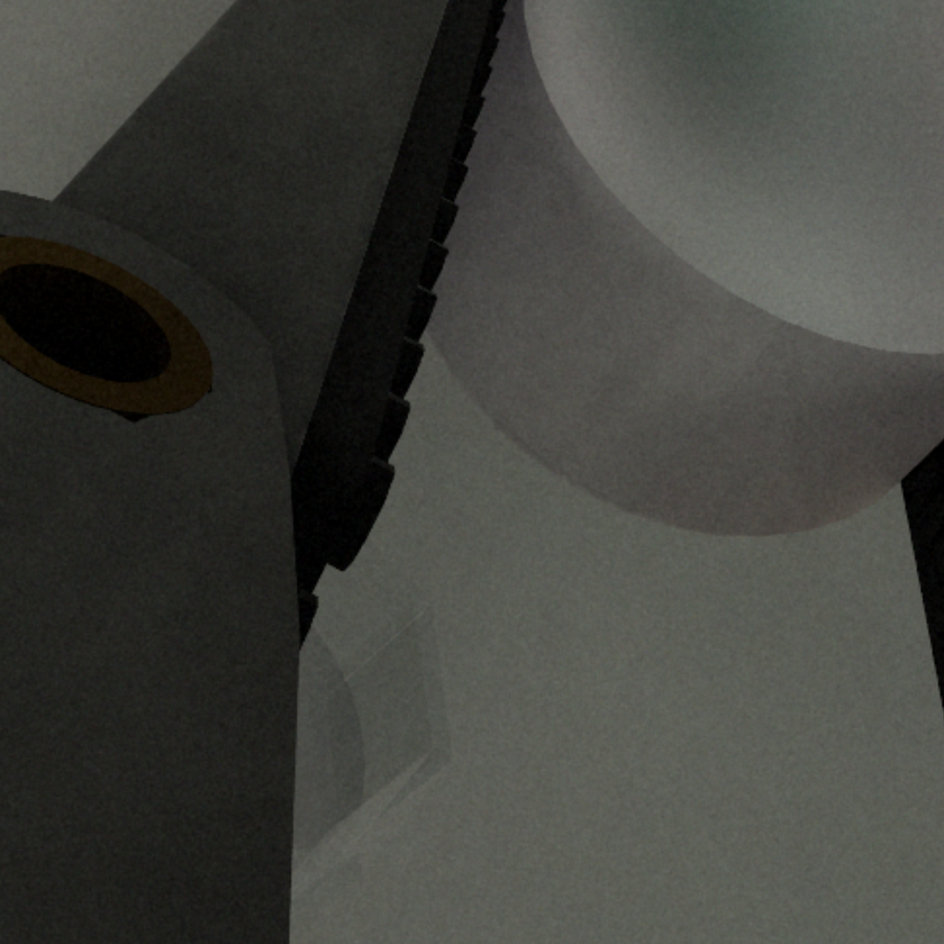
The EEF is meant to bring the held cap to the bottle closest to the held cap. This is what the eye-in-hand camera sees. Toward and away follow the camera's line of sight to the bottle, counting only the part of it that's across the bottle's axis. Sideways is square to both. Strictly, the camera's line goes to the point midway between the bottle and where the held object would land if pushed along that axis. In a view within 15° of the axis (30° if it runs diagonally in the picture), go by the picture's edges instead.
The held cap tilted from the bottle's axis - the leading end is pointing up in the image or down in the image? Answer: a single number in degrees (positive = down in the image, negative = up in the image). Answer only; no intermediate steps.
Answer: 6

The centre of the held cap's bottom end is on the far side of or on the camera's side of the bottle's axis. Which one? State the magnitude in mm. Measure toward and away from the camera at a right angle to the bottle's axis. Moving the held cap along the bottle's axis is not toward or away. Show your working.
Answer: Leading end at (659, 279), bottle at (260, 662)
Gap along the axis ≈ 37.3 mm
Pushed straight on, it lands at (341, 576)
Its miss has a component of 117.1 px away from the camera
Scale that way ≈ 12.71 px/mm
Offset = 117.1 / 12.71 = 9.2 mm
Answer: 9.2 mm to the far side

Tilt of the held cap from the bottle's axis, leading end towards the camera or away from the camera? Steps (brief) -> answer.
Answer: Leading end at (659, 279)
10 mm back along its center line: (742, 174)
If it were straight, that would be at (766, 180)
The difference has a component of 11.3 px towards the camera
At about 11.5 px/mm, that's 11.3 / 11.5 = 1.0 mm
Its tail end leans asin(1.0 / 10) = 6° that way, so its leading end points away from the camera
Answer: away
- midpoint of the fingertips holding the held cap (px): (716, 143)
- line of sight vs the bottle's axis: 36 deg
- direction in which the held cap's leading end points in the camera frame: [-0.38, 0.63, 0.68]
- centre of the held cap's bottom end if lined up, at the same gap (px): (582, 364)
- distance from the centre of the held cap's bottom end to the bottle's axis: 9.2 mm
